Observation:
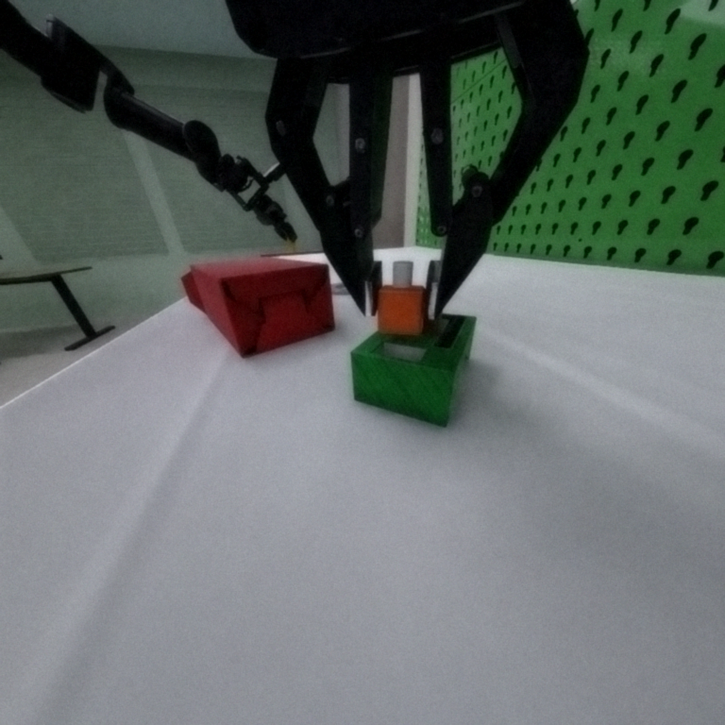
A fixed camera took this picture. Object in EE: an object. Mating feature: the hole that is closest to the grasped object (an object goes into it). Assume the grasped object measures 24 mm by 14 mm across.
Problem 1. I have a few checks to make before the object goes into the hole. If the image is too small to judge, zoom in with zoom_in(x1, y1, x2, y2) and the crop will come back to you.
zoom_in(300, 220, 480, 400)
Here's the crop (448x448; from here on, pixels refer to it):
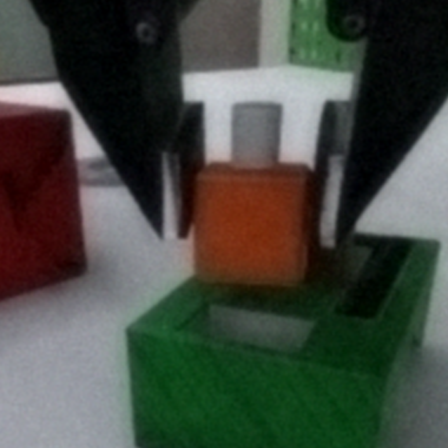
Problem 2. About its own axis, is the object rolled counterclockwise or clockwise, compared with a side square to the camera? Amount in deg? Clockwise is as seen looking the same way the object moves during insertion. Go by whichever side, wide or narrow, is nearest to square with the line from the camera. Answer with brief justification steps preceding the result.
Across its lower end, its midline runs from (199, 271) to (301, 278)
Square to the camera, that would run from (198, 273) to (301, 276)
So it's rolled about 6° clockwise
Final answer: Clockwise, 6 degrees
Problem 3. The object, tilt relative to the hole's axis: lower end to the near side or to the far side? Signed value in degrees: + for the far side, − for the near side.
-1
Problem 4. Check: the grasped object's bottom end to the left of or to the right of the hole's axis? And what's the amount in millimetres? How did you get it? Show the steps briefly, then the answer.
Lower end at (249, 275), hole at (248, 324)
Gap along the axis ≈ 8.8 mm
Pushed straight in, it lands at (248, 310)
Its miss has a component of 0.6 px left
Scale that way ≈ 4.45 px/mm
Offset = 0.6 / 4.45 = 0.1 mm
Final answer: Left, 0.1 mm
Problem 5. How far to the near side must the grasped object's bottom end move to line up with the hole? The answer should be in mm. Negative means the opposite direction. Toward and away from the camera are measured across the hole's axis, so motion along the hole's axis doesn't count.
7.4
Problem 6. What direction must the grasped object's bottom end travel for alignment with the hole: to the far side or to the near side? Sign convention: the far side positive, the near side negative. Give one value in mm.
-7.4
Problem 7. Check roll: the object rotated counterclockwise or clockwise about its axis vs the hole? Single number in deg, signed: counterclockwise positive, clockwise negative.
14
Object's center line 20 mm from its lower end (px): (253, 185)
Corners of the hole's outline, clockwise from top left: (178, 329), (208, 301), (318, 319), (295, 351)
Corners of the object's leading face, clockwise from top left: (204, 262), (303, 268), (299, 289), (193, 281)
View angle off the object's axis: 69 degrees
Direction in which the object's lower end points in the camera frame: [0.03, 0.88, 0.47]
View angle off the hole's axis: 64 degrees
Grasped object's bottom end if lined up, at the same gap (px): (249, 287)
